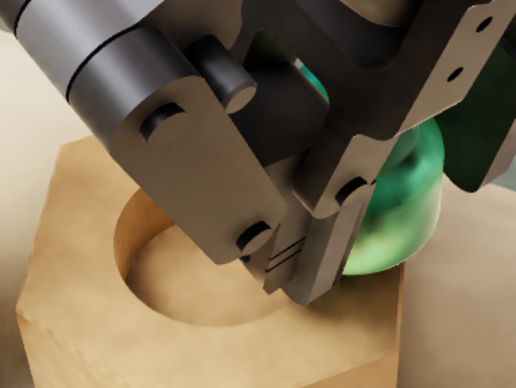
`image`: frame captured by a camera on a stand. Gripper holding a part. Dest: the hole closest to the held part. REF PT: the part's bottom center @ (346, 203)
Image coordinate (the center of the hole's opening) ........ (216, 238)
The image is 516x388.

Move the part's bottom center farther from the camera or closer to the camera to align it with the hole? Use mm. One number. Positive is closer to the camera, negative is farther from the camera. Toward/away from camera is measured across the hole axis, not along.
5.1
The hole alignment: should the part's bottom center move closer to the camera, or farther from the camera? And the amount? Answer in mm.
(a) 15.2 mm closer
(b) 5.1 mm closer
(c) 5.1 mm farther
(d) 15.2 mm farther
b
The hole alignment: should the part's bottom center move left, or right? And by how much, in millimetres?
left, 22.6 mm
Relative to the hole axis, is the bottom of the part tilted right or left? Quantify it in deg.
left, 1°
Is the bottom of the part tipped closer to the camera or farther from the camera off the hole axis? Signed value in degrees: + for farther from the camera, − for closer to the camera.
0
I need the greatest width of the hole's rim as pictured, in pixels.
208 px
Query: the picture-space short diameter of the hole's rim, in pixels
167 px
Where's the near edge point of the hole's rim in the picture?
(215, 327)
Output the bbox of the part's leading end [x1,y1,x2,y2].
[255, 134, 438, 278]
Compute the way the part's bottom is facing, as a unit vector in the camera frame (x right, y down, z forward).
[0.10, 0.68, 0.72]
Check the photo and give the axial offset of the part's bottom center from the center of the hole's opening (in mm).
2.8 mm
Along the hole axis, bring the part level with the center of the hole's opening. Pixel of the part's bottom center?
(346, 213)
